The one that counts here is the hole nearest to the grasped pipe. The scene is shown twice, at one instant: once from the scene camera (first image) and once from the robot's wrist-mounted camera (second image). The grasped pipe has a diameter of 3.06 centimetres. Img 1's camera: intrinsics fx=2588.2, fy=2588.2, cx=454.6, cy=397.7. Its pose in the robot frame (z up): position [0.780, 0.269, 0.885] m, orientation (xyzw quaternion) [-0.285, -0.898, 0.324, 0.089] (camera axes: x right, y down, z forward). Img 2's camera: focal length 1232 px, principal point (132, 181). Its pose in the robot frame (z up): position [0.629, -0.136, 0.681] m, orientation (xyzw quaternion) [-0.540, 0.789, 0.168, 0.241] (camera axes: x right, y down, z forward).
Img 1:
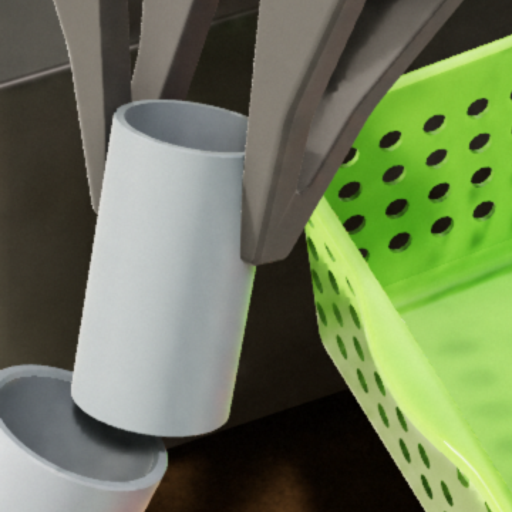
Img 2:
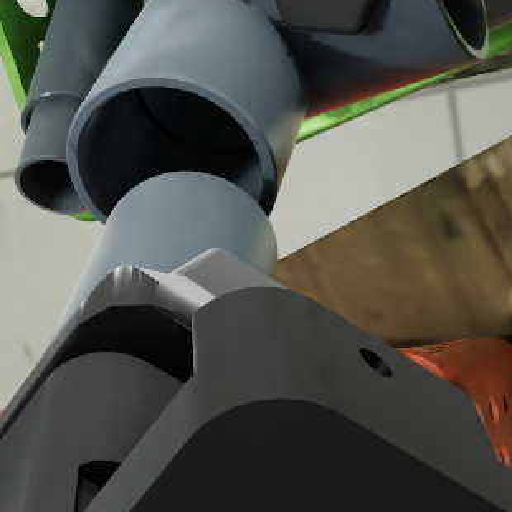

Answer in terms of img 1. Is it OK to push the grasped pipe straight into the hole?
Not yet. Tilt the grasped pipe's tail end 16° to the right and 5° toward the viewer, pivoting on its leading end. Shift the grasped pipe 10 mm to the left and 8 mm toward the viewer. Then push it straight in.
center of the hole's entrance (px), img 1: (77, 425)
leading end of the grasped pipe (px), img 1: (150, 402)
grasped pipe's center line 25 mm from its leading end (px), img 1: (170, 283)
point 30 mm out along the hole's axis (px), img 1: (140, 300)
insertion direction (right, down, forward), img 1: [-0.46, 0.78, 0.43]
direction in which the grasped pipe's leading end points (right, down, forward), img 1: [-0.20, 0.91, 0.38]
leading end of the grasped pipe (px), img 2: (189, 254)
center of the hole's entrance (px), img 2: (169, 171)
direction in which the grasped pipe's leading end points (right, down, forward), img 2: [0.15, -0.33, 0.93]
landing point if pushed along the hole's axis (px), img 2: (199, 230)
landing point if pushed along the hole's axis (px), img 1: (135, 431)

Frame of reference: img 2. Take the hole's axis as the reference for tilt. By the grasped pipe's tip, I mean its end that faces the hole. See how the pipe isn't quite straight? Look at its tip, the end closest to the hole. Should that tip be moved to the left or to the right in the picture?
Right
